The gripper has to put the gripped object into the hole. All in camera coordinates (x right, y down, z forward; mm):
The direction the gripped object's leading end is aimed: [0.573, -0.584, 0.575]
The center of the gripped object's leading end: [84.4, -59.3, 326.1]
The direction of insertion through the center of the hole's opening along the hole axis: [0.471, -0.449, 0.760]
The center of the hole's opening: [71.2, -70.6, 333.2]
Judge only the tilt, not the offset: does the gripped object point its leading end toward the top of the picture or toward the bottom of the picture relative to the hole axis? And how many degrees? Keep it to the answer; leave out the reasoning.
Up, 12°
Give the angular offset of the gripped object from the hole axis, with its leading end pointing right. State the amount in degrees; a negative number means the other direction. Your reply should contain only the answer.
8
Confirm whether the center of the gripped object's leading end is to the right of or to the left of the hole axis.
Right
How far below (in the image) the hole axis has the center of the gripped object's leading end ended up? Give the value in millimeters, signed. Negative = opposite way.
6.2
